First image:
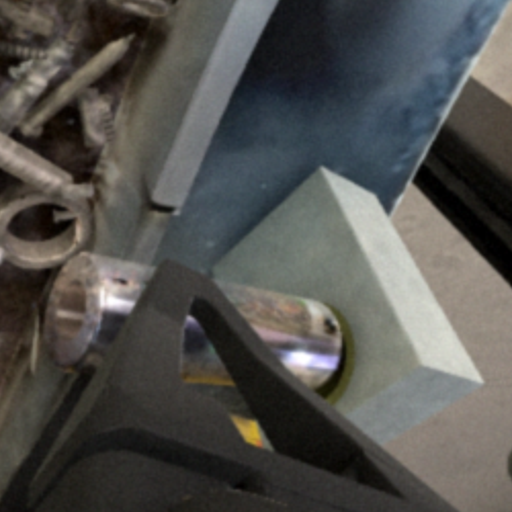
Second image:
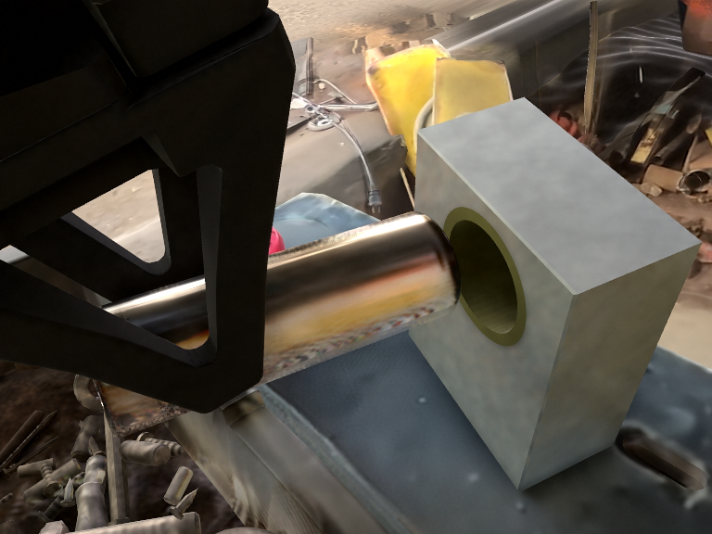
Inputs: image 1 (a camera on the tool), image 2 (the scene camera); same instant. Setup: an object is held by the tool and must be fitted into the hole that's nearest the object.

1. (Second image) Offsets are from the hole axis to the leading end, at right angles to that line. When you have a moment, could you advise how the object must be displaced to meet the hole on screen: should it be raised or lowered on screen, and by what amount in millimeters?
Lowered, 8 mm
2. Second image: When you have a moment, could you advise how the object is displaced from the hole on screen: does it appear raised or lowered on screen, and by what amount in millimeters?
Raised, 8 mm
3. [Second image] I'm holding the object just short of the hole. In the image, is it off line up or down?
up
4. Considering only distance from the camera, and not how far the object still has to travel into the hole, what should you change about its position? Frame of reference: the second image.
Move it closer to the camera
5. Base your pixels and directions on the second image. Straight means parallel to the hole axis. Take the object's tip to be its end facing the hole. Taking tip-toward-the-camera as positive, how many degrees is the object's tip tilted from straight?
-6 degrees
